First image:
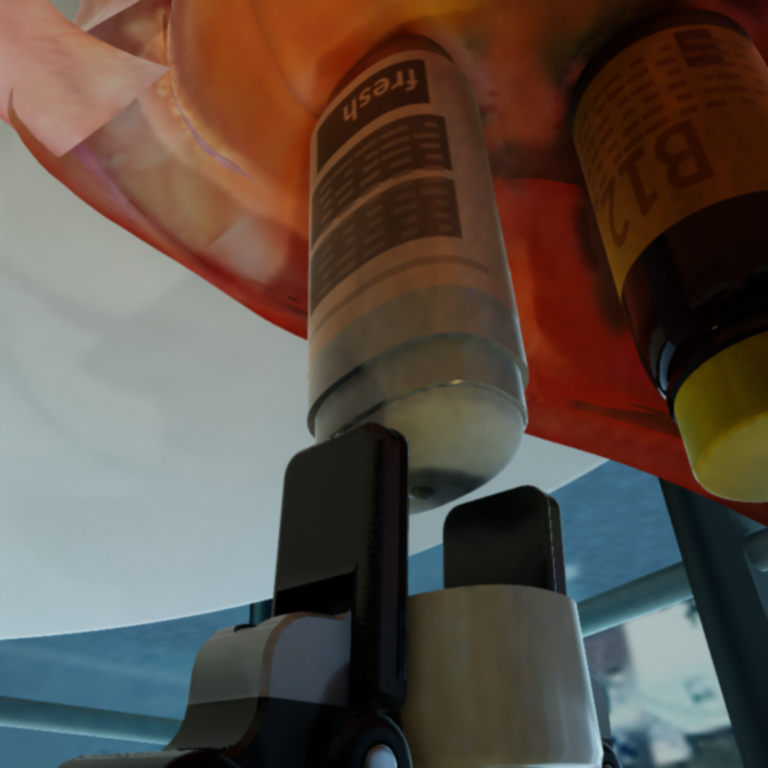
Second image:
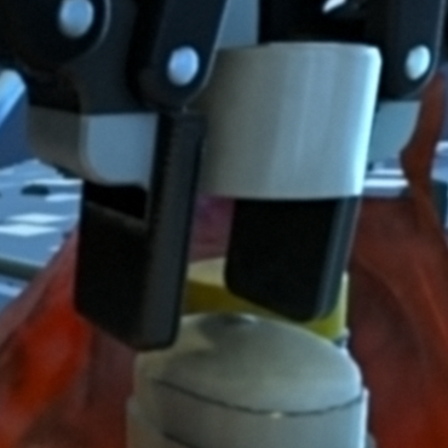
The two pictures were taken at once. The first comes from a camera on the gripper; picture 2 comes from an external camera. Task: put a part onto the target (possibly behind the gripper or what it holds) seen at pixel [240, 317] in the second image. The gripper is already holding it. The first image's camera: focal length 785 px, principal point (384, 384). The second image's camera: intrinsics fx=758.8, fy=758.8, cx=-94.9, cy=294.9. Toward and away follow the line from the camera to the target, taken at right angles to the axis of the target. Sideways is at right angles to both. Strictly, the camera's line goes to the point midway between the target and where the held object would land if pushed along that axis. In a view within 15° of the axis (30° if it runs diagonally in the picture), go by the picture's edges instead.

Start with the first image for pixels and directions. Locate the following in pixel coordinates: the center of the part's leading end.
(431, 627)
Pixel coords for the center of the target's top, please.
(423, 496)
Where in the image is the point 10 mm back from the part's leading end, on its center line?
(437, 699)
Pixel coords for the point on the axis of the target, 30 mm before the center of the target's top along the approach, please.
(439, 677)
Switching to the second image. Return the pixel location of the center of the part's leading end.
(218, 182)
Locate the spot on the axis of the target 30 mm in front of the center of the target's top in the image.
(242, 143)
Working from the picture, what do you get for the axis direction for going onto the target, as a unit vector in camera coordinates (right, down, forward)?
[0.08, 0.97, 0.22]
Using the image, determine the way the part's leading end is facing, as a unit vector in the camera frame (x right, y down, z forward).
[0.00, 0.97, 0.25]
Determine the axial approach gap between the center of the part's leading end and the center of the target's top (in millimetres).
23.8
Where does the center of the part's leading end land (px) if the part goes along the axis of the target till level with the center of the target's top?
(217, 318)
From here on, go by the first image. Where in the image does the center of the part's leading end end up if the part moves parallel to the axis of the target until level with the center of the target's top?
(418, 485)
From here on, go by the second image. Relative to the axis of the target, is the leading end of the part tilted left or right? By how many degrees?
5 deg left
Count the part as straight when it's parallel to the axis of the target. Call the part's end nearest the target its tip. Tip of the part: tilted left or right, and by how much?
Left by 5°
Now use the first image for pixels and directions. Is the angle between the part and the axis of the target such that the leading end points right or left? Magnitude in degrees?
0 deg
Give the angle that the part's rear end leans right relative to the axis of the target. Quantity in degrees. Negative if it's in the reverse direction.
0
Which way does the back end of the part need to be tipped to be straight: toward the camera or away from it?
The back end needs to be tipped toward the camera.
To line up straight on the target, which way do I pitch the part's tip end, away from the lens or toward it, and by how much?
Away from the lens, 5°
